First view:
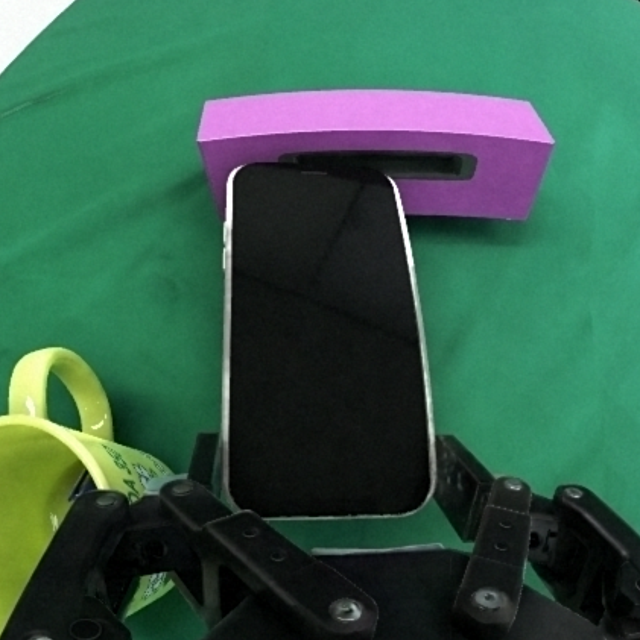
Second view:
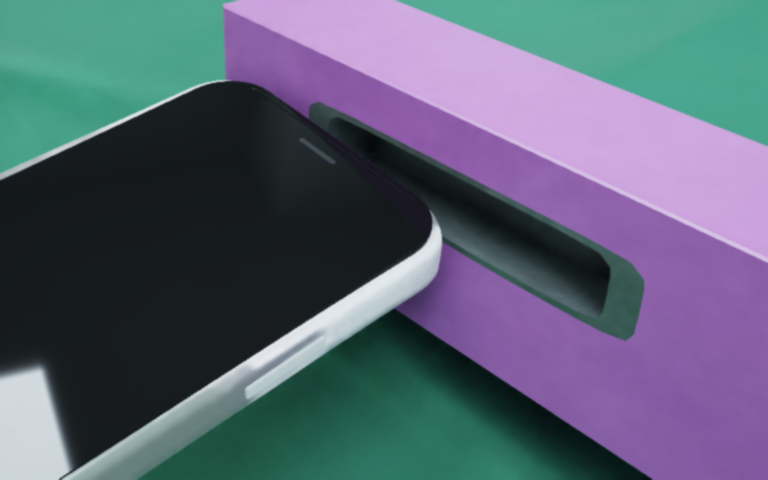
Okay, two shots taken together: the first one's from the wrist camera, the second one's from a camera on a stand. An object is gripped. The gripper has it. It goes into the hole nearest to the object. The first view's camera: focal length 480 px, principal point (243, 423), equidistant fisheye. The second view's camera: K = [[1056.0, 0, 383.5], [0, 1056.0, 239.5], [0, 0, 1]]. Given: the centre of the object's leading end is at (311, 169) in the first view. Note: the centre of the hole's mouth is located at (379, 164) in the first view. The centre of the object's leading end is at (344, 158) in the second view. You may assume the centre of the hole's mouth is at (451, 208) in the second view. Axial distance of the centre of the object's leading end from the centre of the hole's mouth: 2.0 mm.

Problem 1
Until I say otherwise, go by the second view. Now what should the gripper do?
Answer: Swing the object's back end 7.4° up in the image and 4.2° closer to the camera, pivoting on its leading end. Turn it 8.9° counterclockwise, as seen from its back end. Move the object 17.6 mm down in the image and 25.1 mm closer to the camera. Then guide it straight in.
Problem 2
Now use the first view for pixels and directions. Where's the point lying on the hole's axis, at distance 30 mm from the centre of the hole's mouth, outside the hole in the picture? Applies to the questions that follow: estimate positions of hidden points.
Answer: (389, 208)
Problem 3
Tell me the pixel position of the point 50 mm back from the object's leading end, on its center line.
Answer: (319, 260)
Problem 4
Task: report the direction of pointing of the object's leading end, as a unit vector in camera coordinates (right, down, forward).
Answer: [0.01, -0.97, 0.23]
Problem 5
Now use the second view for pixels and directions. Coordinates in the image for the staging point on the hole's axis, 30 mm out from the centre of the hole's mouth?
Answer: (335, 258)
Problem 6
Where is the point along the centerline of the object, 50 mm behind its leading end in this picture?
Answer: (147, 265)
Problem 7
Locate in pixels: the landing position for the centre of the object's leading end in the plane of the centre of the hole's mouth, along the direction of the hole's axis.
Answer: (350, 156)
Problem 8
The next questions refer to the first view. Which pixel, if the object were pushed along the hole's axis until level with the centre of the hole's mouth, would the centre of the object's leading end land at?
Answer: (311, 167)
